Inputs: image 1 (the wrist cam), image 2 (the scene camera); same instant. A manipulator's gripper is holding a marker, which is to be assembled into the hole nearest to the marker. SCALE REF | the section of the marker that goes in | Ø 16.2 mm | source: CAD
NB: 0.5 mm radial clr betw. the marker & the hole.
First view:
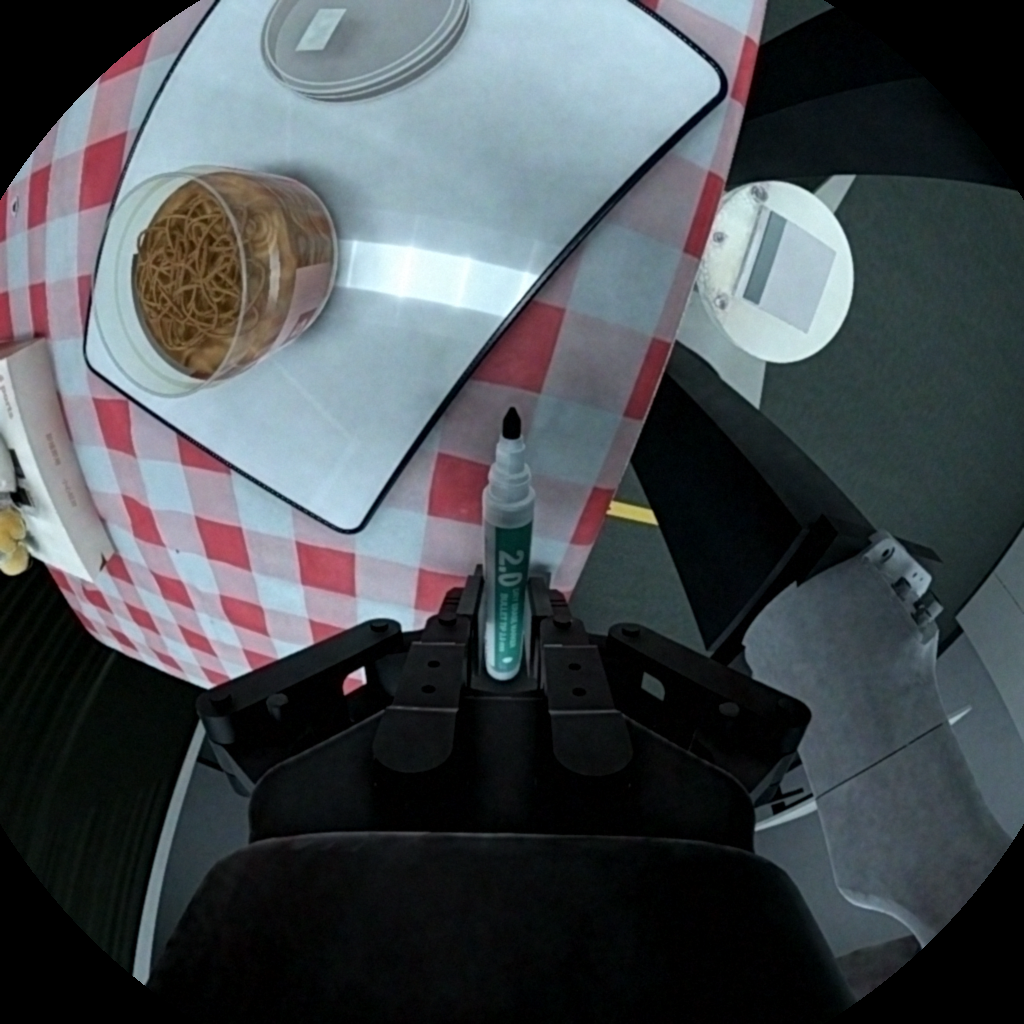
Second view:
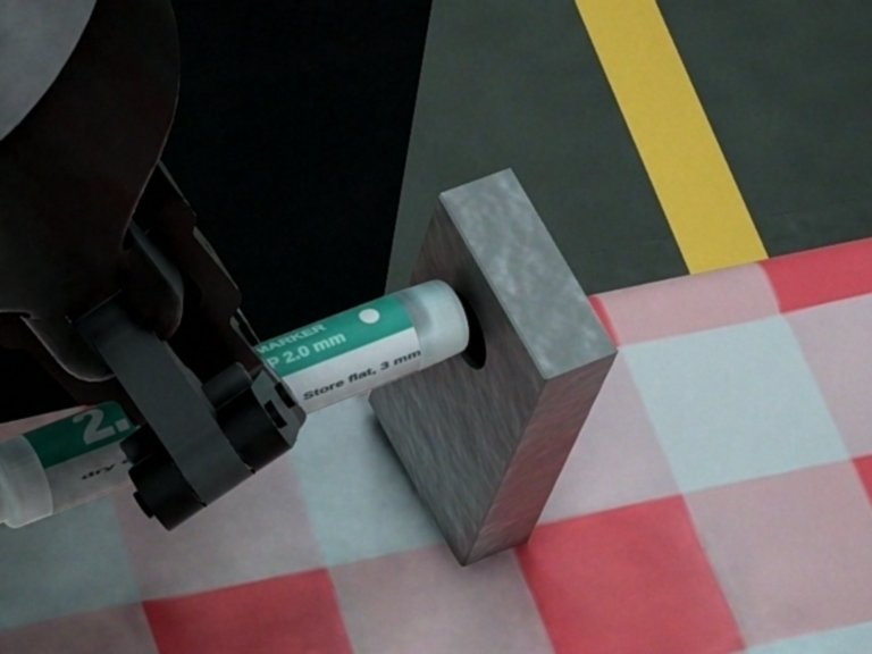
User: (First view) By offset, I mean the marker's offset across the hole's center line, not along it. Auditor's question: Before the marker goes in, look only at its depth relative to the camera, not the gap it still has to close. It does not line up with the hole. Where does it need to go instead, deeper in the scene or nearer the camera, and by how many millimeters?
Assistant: Deeper in the scene, 5 mm
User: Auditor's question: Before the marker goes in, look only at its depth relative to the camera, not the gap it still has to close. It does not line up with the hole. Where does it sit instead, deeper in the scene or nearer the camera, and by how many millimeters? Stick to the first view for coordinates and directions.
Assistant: Nearer the camera, 5 mm
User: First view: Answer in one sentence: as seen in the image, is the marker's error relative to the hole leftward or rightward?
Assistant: Its error is rightward.
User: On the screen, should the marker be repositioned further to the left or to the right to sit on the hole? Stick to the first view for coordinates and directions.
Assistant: It should be repositioned further to the left.
